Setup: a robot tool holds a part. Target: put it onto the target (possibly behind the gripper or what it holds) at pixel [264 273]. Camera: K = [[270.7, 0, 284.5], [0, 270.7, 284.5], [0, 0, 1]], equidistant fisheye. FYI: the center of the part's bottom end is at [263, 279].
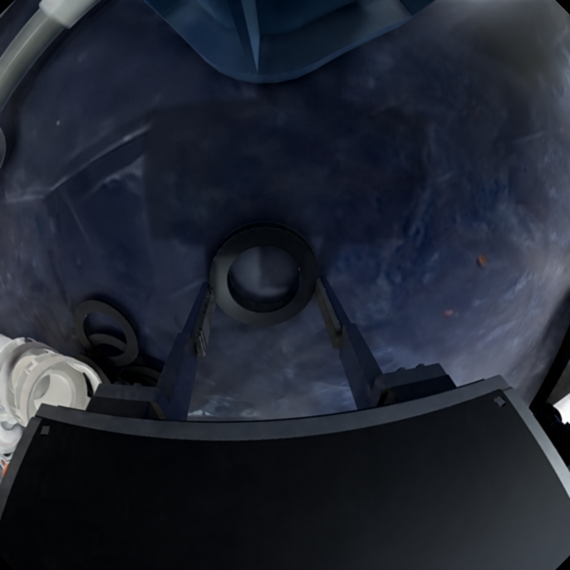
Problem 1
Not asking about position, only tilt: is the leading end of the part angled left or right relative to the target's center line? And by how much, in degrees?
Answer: 5 degrees left
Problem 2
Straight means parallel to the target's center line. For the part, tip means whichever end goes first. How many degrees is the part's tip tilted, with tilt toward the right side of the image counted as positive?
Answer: -5°
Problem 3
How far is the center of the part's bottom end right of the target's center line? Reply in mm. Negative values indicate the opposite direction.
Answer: 0
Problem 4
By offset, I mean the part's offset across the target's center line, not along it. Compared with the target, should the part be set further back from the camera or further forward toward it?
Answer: Further forward
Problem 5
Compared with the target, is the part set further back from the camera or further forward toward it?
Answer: Further back
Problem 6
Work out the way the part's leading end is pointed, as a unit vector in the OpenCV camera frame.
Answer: [-0.13, -0.45, 0.88]
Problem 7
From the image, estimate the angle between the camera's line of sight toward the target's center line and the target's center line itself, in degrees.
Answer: 26
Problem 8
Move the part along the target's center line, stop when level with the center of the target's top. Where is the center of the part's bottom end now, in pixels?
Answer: [264, 276]
